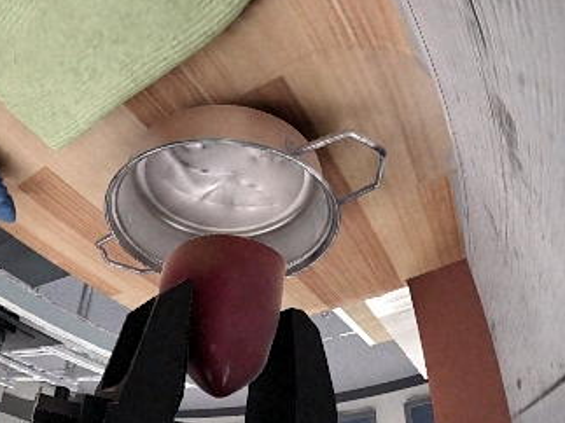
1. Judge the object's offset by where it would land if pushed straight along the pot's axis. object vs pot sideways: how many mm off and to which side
2 mm, right
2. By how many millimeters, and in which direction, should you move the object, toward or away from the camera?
16 mm away from the camera
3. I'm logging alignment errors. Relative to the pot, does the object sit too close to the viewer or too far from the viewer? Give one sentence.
It sits too close to the viewer.
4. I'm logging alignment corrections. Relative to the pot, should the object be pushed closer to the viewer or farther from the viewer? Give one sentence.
It should be pushed farther from the viewer.
